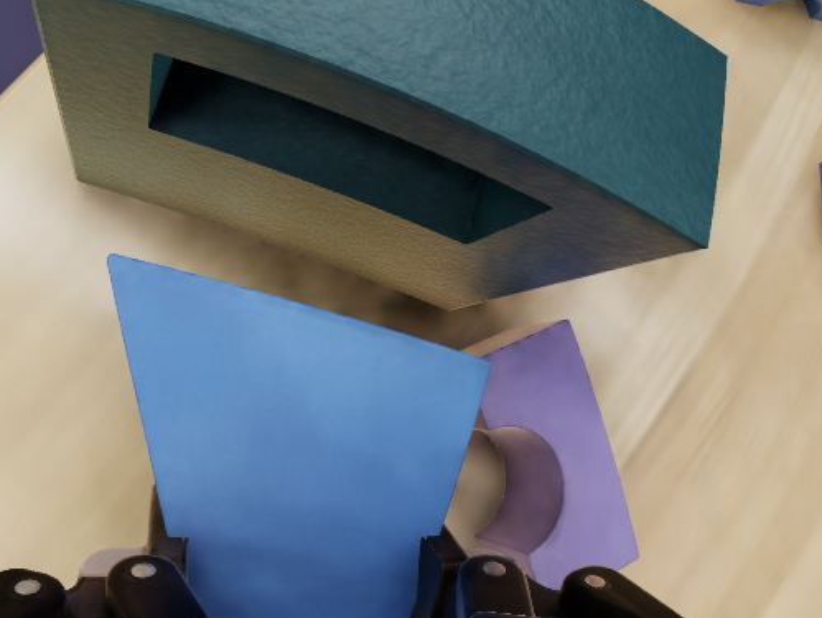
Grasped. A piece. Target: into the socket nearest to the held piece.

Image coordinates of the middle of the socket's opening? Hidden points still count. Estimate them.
[336, 157]
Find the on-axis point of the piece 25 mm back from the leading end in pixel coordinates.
[260, 424]
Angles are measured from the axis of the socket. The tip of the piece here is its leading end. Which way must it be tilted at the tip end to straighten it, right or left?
right
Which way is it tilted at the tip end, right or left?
left
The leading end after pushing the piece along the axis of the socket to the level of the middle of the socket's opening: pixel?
[332, 175]
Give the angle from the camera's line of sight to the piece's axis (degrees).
88°
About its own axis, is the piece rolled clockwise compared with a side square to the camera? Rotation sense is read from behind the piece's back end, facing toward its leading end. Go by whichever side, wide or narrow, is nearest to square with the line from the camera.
Yes
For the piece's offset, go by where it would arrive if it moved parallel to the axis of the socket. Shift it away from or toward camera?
Toward
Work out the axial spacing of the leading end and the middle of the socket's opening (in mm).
29 mm
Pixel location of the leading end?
[293, 304]
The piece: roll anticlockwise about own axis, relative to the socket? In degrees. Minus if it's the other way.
0
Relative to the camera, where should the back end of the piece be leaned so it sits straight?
Toward the camera
